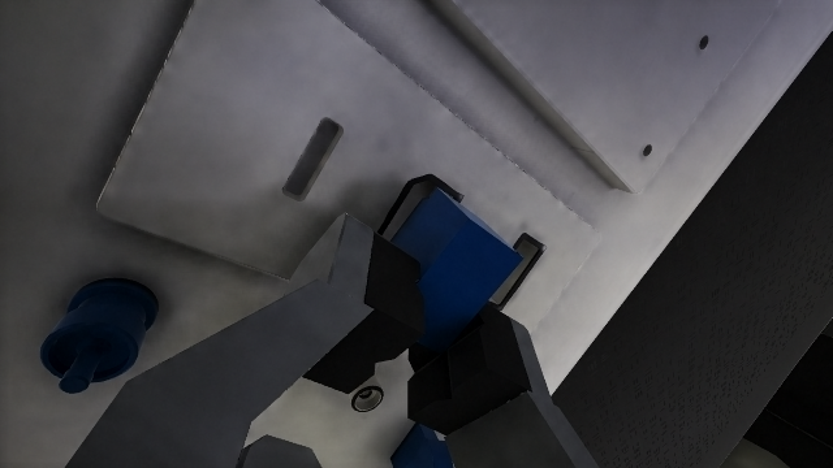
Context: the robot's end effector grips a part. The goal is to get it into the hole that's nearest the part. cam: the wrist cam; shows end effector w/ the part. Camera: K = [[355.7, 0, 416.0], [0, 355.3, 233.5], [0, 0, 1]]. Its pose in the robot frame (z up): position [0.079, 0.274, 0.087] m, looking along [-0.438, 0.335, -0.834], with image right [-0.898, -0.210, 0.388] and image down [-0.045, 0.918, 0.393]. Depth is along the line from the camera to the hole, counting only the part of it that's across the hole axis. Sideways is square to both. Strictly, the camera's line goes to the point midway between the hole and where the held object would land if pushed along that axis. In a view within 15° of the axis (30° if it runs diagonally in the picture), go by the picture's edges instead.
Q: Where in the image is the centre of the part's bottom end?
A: [419, 230]

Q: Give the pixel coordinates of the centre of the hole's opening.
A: [416, 223]

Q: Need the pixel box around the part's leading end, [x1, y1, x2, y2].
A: [389, 196, 452, 266]

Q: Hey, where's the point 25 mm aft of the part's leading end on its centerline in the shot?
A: [451, 286]

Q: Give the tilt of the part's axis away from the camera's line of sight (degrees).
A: 24°

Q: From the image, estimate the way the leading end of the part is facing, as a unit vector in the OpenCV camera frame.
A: [-0.20, -0.37, 0.91]

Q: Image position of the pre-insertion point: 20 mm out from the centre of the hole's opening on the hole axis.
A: [456, 261]

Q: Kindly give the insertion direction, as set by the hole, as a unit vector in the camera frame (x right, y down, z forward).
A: [-0.39, -0.39, 0.83]

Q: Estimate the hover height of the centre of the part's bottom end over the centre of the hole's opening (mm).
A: 5 mm

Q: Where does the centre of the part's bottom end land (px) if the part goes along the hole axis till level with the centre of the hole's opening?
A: [411, 222]

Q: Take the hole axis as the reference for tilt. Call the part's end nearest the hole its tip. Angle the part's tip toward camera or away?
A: toward

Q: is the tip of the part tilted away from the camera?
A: yes

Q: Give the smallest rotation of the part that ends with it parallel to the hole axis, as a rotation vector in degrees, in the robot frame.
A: [0, -12, 0]

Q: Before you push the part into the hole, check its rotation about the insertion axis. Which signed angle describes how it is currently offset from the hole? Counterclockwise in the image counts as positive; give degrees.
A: -3°

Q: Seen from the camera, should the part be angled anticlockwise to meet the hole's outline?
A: Yes

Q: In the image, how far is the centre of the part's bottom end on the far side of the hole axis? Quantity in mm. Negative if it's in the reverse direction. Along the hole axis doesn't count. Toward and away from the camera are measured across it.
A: -1

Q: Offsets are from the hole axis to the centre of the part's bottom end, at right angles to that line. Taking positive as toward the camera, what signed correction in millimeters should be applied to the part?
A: -1 mm

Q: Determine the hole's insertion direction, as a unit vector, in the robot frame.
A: [0.00, 0.00, -1.00]

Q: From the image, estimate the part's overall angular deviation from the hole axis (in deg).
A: 12°
